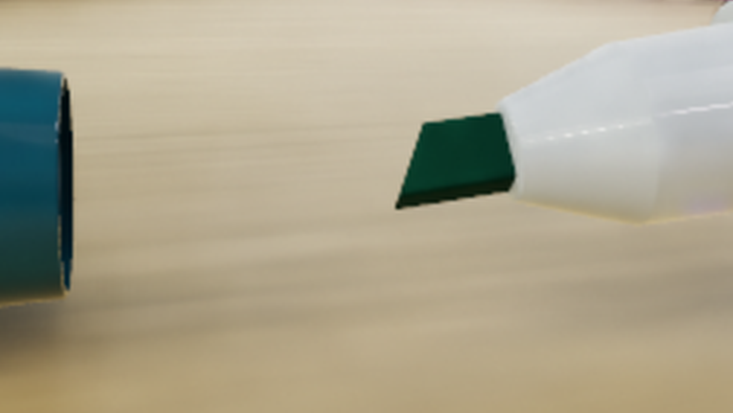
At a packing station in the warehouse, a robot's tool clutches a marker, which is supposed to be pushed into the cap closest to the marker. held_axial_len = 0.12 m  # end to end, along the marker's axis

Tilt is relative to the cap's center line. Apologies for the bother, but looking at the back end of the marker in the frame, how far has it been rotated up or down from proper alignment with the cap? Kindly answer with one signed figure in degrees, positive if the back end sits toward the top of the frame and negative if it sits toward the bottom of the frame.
+7°
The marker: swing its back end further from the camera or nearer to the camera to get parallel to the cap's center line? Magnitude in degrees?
Further, 1°
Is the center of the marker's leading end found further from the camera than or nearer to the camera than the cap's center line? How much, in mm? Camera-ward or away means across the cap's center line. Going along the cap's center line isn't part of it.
Hard to tell from this view: somewhere between 11 mm nearer and 1 mm further. A closer look or another angle would help.
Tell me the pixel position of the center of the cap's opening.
(66, 184)
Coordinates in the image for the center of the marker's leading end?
(391, 183)
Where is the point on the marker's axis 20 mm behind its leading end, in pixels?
(689, 137)
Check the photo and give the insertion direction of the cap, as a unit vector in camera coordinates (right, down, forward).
[-0.97, 0.01, -0.24]
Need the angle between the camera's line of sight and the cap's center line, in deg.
86°
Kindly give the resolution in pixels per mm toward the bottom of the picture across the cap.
16.4
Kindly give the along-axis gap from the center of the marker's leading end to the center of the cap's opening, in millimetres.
19 mm
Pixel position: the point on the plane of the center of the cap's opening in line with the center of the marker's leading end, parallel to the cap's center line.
(62, 192)
